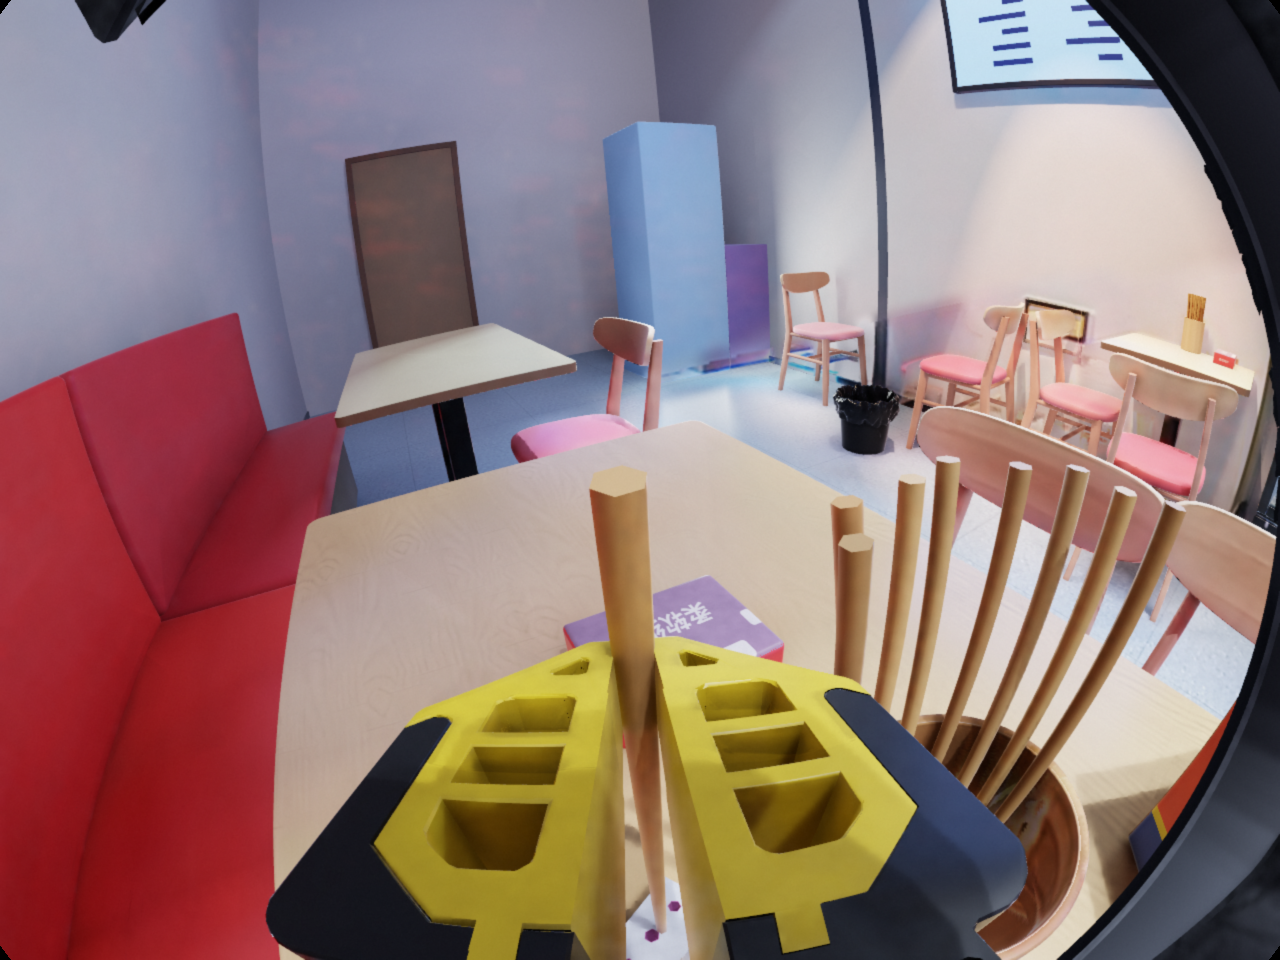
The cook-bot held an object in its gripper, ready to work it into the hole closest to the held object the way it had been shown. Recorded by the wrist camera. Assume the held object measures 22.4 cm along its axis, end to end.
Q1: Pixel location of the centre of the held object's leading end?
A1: (661, 929)
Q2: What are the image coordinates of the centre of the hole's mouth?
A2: (651, 935)
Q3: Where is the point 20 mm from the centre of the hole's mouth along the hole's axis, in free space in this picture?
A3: (648, 923)
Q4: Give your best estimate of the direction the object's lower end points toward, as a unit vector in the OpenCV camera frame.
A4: [0.05, 0.86, 0.50]
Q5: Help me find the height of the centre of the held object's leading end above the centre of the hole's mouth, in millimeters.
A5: 7.5
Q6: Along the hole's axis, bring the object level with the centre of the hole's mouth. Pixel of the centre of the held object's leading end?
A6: (662, 933)
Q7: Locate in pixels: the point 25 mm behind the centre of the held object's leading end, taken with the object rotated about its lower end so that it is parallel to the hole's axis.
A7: (658, 912)
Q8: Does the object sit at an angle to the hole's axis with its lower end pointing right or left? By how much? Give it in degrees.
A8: 0.8° left
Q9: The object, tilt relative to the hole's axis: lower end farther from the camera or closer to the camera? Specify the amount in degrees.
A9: 4.9° farther
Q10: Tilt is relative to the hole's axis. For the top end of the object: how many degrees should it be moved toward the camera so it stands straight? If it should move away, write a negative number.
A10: -4.9°
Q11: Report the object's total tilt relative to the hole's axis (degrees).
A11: 4.9
